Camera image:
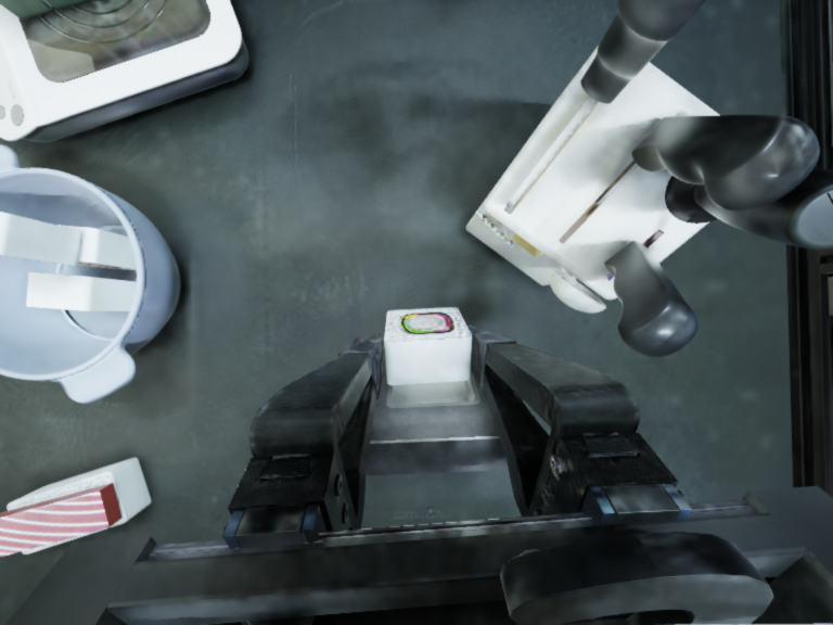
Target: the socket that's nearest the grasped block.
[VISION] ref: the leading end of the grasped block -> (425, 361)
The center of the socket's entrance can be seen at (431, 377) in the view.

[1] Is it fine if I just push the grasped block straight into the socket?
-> Not yet. Turn the grasped block 2° clockwise, as seen from its tail end. Move the grasped block 3 mm right and 2 mm to the far side. Then push it straight in.

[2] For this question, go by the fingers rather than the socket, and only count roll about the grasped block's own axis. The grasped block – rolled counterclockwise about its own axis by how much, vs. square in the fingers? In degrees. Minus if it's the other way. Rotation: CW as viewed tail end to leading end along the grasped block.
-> 1

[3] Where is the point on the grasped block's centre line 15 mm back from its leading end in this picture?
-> (425, 335)

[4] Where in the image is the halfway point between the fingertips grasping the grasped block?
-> (424, 337)

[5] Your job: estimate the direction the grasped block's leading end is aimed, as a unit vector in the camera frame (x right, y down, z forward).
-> [0.02, 0.92, 0.39]

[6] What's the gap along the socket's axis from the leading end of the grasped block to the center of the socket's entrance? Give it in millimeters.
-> 11 mm

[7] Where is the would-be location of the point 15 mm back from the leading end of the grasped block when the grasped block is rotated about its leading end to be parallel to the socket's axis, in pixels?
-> (425, 335)

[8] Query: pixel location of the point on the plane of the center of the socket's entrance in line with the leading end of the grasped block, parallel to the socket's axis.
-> (426, 379)
